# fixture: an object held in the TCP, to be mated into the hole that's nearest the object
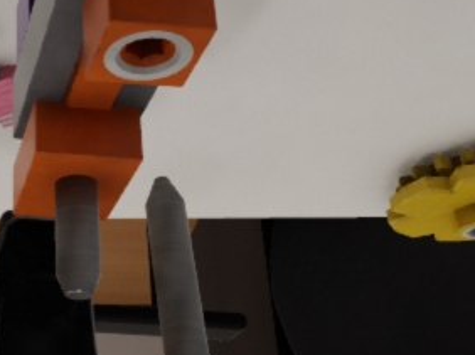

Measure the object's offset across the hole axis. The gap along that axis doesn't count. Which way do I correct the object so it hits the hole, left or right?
left

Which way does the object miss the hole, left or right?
right

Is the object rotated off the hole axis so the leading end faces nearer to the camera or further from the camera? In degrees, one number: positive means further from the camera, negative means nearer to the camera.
+8

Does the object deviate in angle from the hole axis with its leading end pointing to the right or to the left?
Left

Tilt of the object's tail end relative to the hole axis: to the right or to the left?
Right

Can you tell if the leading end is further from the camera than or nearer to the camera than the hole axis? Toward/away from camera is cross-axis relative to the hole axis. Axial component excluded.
Nearer
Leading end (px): (161, 178)
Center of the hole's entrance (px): (147, 56)
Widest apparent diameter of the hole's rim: 61 px
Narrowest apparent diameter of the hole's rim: 33 px
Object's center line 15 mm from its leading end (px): (172, 260)
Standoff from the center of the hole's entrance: 25 mm
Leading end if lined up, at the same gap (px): (157, 183)
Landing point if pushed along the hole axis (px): (151, 50)
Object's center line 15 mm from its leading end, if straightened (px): (167, 267)
